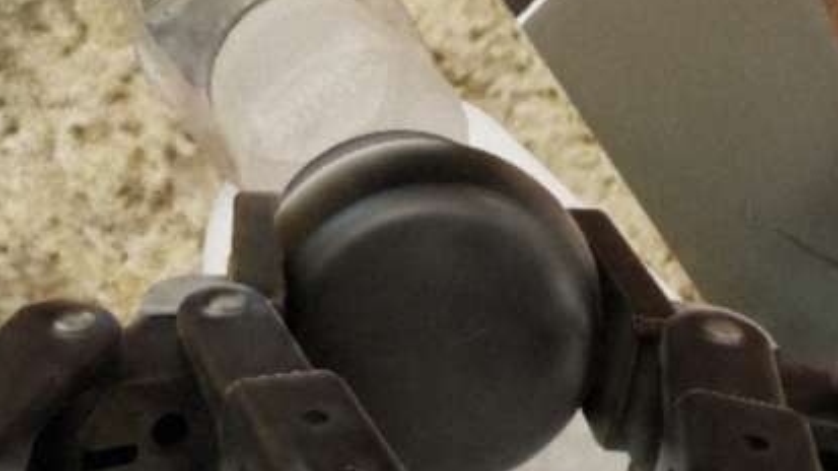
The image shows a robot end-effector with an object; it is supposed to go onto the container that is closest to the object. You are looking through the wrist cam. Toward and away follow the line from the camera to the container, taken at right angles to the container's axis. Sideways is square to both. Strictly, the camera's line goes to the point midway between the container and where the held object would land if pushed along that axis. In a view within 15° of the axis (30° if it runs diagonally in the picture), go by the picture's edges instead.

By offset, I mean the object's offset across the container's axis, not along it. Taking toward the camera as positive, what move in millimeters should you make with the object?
14.5 mm
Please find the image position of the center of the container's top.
(358, 159)
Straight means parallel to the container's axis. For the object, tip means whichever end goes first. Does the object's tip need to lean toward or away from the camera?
It needs to lean toward the camera.
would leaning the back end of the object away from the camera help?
yes
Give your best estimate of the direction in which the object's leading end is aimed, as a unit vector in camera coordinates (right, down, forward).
[0.06, -0.26, 0.96]
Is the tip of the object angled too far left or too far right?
Too far right
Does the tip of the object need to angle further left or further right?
Further left
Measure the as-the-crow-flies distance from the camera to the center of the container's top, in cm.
19.2 cm
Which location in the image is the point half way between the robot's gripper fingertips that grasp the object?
(405, 244)
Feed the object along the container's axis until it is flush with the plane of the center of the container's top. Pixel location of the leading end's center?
(373, 230)
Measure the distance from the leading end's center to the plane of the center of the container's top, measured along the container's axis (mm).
12.3 mm
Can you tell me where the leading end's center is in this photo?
(394, 261)
